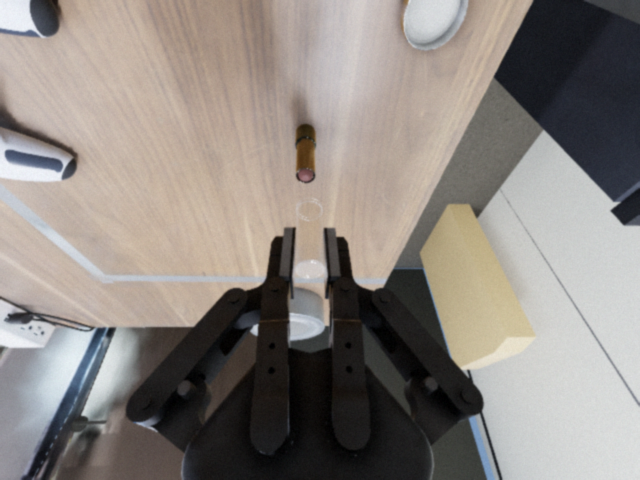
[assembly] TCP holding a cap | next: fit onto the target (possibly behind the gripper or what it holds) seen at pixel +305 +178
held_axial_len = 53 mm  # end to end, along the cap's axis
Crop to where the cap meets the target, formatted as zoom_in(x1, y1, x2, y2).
zoom_in(260, 130, 370, 240)
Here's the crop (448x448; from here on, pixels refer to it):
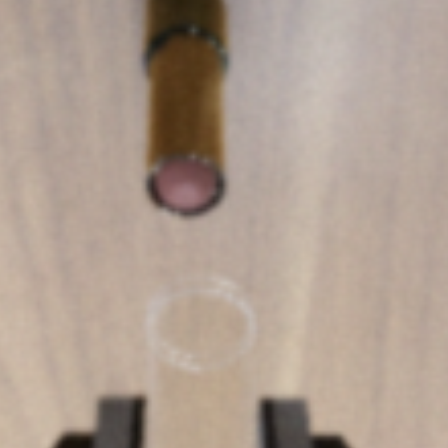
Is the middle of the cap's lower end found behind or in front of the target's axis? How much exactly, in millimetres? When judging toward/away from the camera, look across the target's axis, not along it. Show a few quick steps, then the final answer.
Leading end at [200, 318], target at [186, 197]
Gap along the axis ≈ 31.3 mm
Pushed straight on, it lands at [198, 196]
Its miss has a component of 0.5 px toward the viewer
Scale that way ≈ 4.21 px/mm
Offset = 0.5 / 4.21 = 0.1 mm
So: in front, 0.1 mm
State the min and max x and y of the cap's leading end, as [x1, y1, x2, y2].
[147, 276, 253, 356]
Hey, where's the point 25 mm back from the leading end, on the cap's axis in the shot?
[201, 426]
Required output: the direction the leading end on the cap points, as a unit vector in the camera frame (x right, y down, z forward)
[-0.03, -0.74, 0.67]
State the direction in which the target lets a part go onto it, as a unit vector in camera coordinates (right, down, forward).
[-0.03, -0.79, 0.61]
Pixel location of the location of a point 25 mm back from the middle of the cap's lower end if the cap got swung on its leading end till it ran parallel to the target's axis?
[201, 434]
